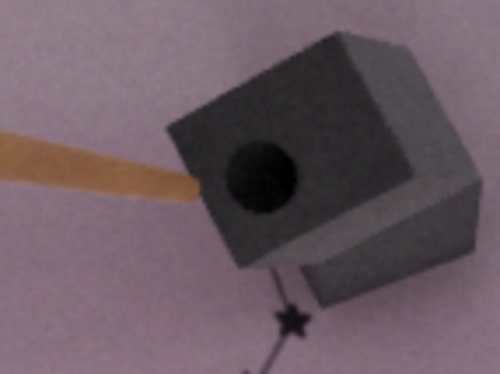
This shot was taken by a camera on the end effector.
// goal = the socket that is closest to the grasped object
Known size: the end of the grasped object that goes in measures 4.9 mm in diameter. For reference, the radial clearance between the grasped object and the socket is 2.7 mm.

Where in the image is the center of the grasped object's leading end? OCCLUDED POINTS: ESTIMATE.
[189, 189]
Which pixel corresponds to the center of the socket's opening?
[260, 177]
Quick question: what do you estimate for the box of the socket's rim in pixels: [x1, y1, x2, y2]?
[225, 140, 296, 213]
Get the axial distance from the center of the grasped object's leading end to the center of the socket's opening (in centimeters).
1.30
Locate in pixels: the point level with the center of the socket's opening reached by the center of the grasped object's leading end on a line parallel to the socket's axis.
[219, 190]
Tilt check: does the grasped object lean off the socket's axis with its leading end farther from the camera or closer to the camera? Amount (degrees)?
1 degree closer
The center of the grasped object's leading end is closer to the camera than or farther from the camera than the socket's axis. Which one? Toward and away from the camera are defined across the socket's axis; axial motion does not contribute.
Farther
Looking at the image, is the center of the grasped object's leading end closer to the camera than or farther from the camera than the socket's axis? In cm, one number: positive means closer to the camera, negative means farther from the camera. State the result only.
-0.61
